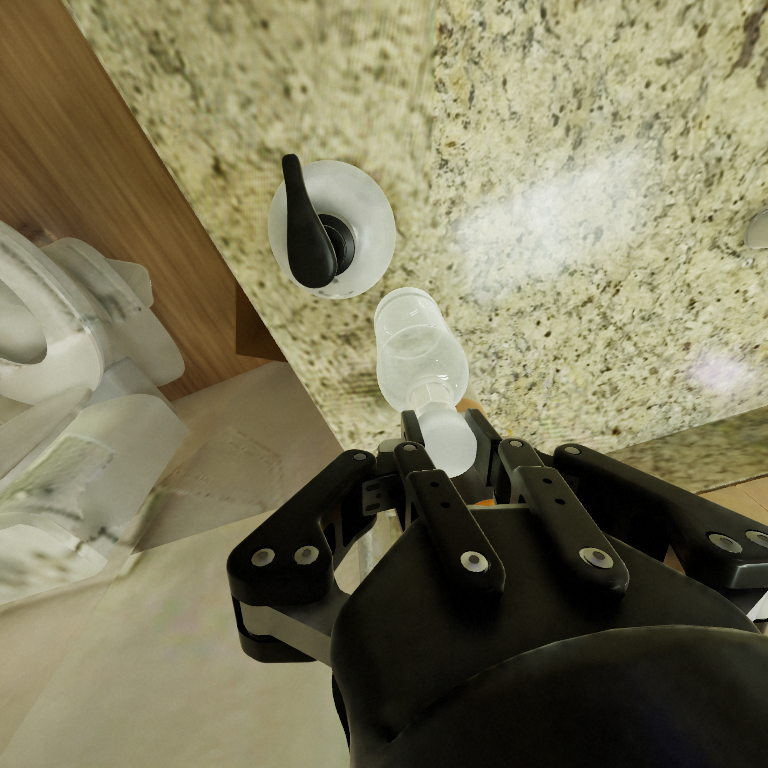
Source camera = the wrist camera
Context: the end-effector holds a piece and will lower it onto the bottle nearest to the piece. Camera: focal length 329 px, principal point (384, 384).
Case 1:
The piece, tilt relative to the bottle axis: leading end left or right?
left
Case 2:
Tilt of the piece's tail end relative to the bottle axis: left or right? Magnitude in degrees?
4° right
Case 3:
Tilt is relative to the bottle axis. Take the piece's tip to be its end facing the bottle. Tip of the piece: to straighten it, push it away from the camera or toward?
Toward
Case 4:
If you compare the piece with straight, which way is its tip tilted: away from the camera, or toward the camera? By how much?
Away from the camera, 12 degrees
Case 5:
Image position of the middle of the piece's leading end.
(439, 433)
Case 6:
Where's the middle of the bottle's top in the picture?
(435, 417)
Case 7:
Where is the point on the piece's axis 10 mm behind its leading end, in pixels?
(443, 443)
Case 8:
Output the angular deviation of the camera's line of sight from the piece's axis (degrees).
29
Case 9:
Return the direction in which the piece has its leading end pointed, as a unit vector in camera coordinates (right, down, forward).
[-0.04, -0.32, 0.95]
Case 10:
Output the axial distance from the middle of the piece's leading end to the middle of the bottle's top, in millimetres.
11.7
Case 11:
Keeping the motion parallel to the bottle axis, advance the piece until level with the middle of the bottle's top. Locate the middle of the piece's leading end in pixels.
(435, 419)
